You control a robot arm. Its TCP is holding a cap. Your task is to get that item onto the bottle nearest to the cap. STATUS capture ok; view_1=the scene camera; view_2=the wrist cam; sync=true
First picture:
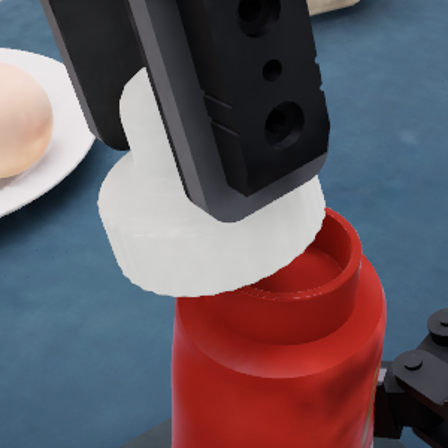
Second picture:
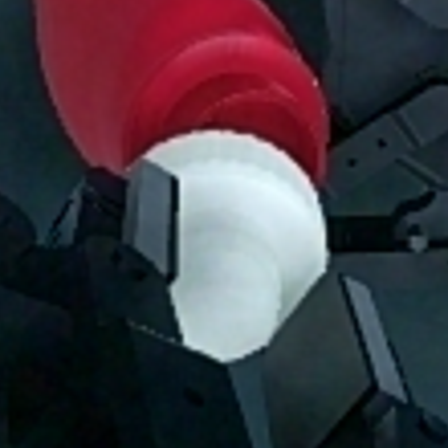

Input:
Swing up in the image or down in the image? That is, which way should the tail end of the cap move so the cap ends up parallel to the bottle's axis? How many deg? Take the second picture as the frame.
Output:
1° up
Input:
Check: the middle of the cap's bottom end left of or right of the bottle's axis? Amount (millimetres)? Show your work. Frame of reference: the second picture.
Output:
Leading end at (214, 231), bottle at (251, 168)
Gap along the axis ≈ 7.5 mm
Pushed straight on, it lands at (202, 214)
Its miss has a component of 48.5 px left
Scale that way ≈ 5.24 px/mm
Offset = 48.5 / 5.24 = 9.3 mm
Answer: 9.3 mm left
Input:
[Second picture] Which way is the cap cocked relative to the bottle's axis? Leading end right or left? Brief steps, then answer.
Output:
Leading end at (214, 231)
30 mm back along its center line: (218, 317)
If it were straight, that would be at (268, 310)
The difference has a component of 48.5 px left
At about 6.27 px/mm, that's 48.5 / 6.27 = 7.7 mm
Its tail end leans asin(7.7 / 30) = 15° that way, so its leading end points right
Answer: Right
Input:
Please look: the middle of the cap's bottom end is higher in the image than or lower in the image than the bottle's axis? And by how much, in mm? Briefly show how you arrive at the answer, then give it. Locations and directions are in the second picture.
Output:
Leading end at (214, 231), bottle at (251, 168)
Gap along the axis ≈ 7.5 mm
Pushed straight on, it lands at (202, 214)
Its miss has a component of 40.2 px down in the image
Scale that way ≈ 4.98 px/mm
Offset = 40.2 / 4.98 = 8.1 mm
Answer: 8.1 mm lower
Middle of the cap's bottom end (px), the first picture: (218, 226)
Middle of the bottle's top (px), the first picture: (281, 243)
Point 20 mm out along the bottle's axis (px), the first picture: (284, 156)
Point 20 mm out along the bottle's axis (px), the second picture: (288, 211)
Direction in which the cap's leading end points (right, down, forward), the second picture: [-0.01, -0.28, 0.96]
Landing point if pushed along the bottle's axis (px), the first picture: (219, 257)
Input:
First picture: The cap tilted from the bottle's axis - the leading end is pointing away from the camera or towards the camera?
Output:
Towards
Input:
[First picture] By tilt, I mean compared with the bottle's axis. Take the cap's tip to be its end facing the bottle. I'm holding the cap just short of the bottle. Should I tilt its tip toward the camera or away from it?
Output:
Away from the camera.
